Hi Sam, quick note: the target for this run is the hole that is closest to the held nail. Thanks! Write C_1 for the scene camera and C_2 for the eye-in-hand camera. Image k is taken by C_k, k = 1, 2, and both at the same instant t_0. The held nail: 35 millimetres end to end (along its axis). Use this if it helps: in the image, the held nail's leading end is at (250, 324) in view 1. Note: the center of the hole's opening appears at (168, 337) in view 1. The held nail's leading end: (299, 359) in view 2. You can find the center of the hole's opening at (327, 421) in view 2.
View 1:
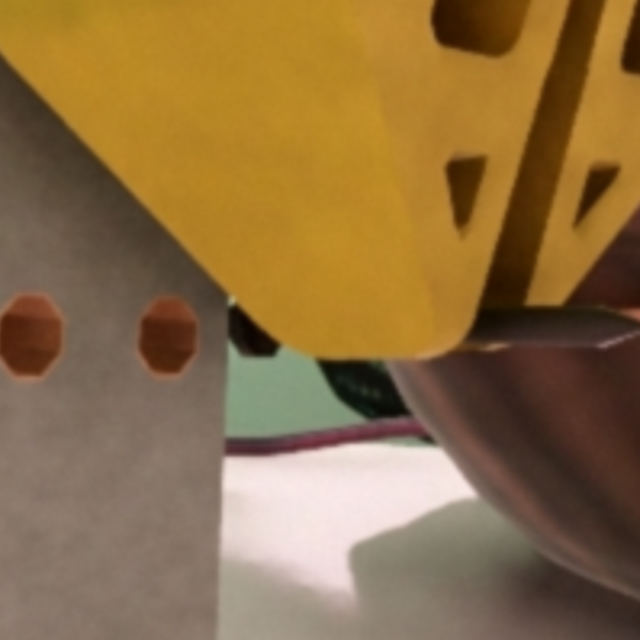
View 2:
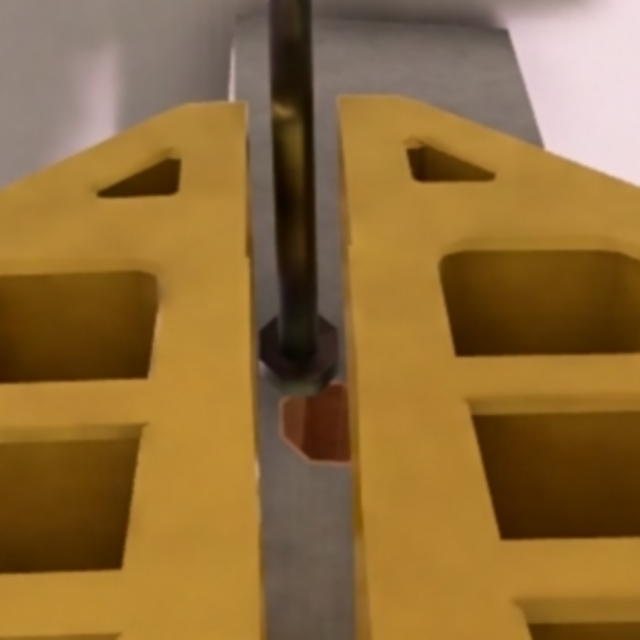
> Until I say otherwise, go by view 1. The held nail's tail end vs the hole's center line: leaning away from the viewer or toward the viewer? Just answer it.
Away
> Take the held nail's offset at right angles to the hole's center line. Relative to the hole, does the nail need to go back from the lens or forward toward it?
Forward toward the lens, 2.5 mm.
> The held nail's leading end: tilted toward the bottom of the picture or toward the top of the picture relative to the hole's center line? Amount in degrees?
5 deg down
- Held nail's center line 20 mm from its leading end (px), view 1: (459, 325)
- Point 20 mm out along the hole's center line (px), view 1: (343, 360)
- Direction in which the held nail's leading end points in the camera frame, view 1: [-0.63, 0.09, 0.77]
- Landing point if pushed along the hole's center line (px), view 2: (292, 440)
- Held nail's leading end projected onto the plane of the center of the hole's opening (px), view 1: (191, 317)
